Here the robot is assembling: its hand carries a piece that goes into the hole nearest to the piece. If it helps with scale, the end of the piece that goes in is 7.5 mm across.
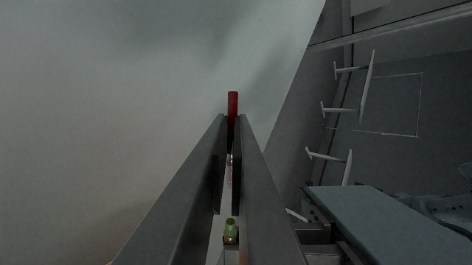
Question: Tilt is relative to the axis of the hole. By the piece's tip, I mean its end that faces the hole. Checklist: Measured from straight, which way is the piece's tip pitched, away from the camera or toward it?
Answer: The tip is pitched 8.7° away from the camera.
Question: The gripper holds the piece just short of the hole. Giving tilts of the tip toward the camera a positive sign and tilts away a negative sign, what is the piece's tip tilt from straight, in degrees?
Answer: -8.7°
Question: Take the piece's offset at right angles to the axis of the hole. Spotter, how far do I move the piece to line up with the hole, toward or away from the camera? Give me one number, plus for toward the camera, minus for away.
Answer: -1.6 mm
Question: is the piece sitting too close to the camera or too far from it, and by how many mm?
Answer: too close to the camera, 1.6 mm
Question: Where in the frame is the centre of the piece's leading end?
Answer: [230, 186]
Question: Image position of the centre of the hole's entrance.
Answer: [230, 221]
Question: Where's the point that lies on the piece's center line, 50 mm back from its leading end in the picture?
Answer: [232, 124]
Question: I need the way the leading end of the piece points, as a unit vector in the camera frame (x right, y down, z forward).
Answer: [-0.03, 0.95, 0.31]
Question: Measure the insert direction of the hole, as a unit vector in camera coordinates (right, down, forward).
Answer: [-0.02, 0.99, 0.16]
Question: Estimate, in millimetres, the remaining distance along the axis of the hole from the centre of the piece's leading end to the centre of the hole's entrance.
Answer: 32.4 mm
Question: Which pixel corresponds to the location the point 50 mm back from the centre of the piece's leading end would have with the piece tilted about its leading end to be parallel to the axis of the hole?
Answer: [231, 122]
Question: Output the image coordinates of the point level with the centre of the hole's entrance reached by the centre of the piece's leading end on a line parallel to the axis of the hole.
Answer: [230, 222]
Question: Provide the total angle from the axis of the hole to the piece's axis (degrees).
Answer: 8.7°
